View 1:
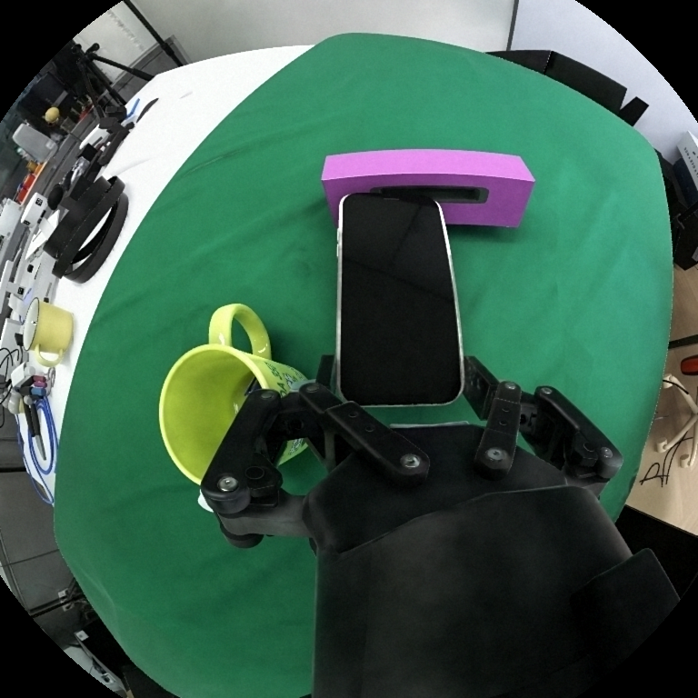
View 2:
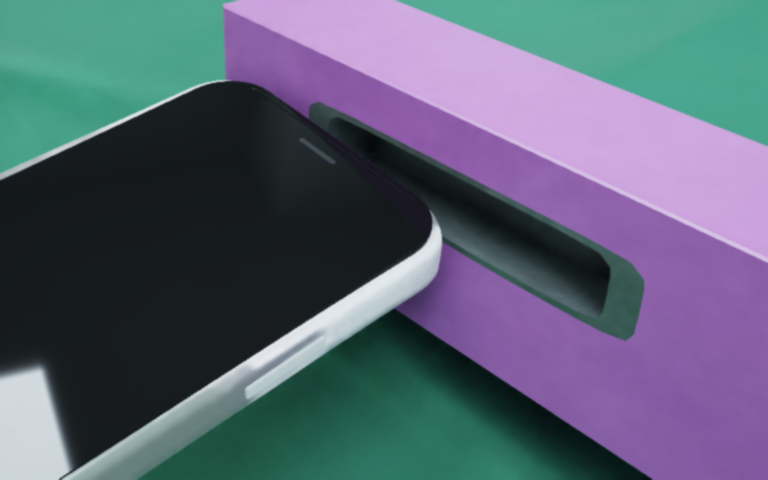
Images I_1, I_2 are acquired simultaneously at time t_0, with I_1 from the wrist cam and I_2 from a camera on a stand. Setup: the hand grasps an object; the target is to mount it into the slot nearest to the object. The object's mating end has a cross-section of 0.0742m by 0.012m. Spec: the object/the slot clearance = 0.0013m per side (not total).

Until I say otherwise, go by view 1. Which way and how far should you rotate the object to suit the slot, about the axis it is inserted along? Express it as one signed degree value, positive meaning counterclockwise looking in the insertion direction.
+9°
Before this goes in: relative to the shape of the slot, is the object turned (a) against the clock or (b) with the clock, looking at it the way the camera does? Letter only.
b
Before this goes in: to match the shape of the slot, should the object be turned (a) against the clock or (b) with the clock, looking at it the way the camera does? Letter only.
a
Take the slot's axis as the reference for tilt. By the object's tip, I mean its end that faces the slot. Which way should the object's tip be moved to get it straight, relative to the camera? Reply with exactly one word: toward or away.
away
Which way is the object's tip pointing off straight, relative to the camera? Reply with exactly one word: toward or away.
toward
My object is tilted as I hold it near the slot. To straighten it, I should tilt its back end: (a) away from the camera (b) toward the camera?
b
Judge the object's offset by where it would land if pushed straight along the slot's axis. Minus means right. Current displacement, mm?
30.6 mm
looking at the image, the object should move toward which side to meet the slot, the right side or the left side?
the right side
